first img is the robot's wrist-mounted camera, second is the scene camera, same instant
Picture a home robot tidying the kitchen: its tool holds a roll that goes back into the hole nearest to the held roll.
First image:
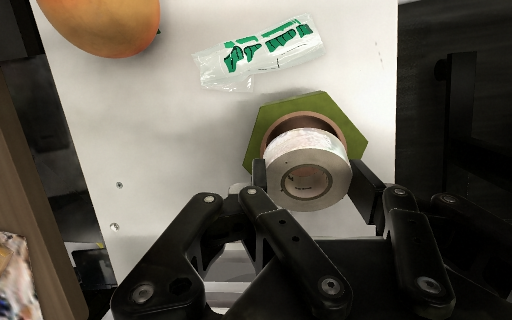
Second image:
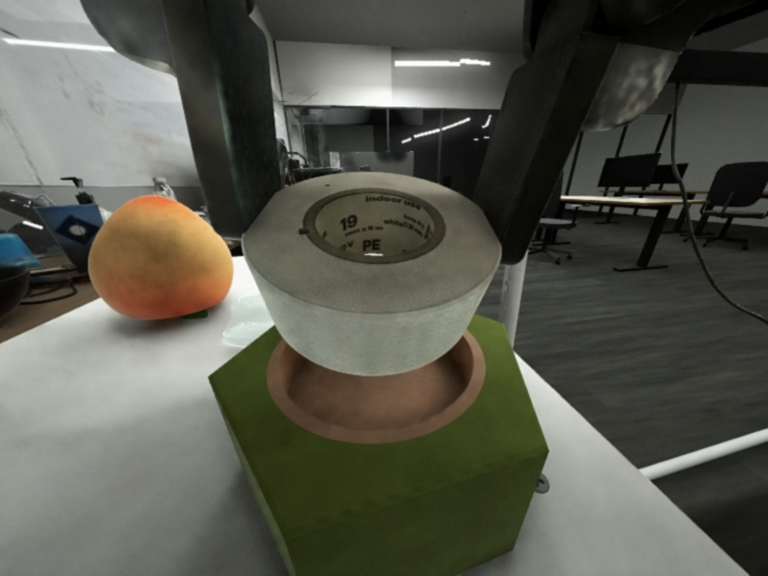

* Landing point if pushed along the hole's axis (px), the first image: (302, 154)
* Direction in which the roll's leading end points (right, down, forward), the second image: [-0.05, 0.70, 0.72]
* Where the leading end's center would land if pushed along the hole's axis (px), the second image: (375, 344)
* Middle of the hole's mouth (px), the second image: (377, 345)
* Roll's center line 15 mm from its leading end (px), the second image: (374, 237)
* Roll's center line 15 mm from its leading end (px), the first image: (305, 177)
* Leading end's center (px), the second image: (373, 282)
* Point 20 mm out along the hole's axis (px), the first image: (304, 162)
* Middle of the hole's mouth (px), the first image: (302, 154)
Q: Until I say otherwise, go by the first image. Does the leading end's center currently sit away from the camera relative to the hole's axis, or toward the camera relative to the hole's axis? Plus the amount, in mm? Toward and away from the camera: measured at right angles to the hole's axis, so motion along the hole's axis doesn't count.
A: Toward, 0.3 mm
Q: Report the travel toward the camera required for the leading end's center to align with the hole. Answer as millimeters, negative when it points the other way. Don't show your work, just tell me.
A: -0.3
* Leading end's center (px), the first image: (303, 162)
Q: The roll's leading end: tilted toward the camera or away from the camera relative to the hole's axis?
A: Toward
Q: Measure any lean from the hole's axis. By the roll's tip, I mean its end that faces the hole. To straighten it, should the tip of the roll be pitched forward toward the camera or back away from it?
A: The tip should be pitched back away from the camera.
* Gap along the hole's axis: 20.9 mm
